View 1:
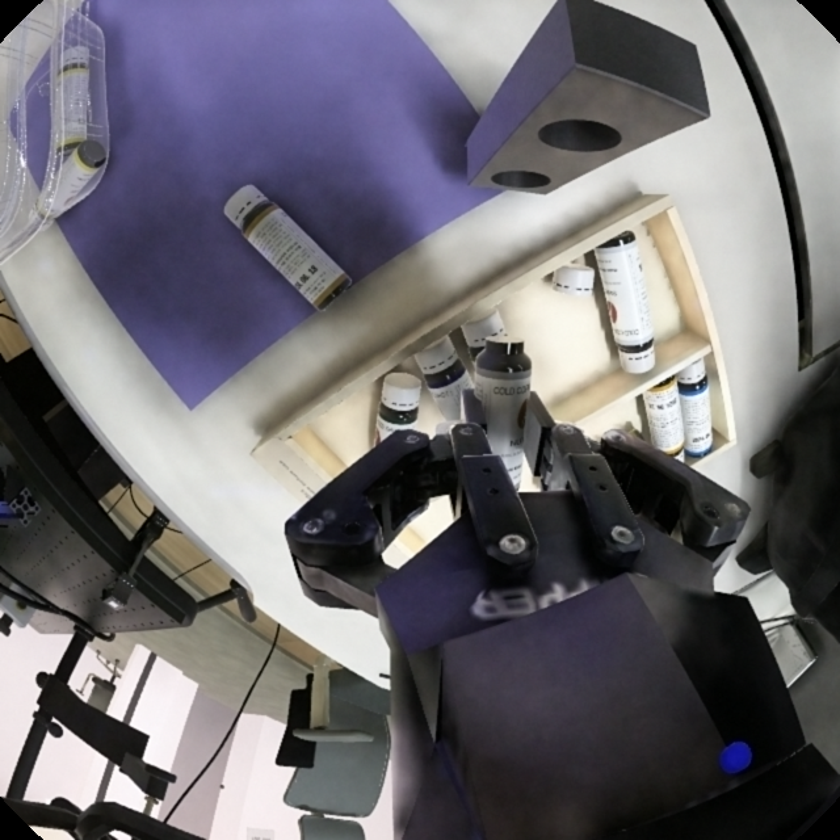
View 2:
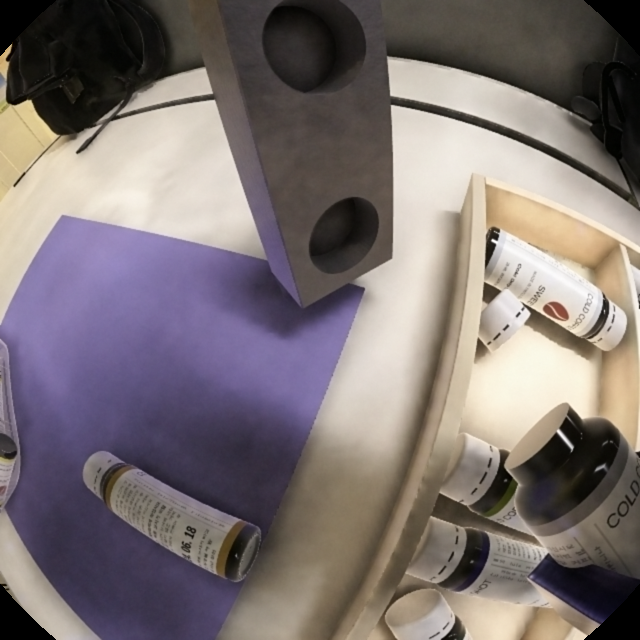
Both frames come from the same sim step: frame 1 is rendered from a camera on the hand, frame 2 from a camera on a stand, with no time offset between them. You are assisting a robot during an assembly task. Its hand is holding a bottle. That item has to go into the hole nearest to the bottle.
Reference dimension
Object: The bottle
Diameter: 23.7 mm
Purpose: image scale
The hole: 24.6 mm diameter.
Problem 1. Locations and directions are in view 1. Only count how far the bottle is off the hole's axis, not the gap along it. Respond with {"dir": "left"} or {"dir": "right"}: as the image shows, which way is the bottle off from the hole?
{"dir": "left"}
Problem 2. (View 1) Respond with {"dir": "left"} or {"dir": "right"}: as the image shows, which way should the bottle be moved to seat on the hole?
{"dir": "right"}
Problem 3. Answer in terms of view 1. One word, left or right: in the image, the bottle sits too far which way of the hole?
left
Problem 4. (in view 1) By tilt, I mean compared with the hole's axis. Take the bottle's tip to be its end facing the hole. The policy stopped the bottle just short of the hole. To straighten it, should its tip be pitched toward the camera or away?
Its tip should be pitched away from the camera.
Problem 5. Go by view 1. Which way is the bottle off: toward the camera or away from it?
Toward the camera, 2.7 mm.
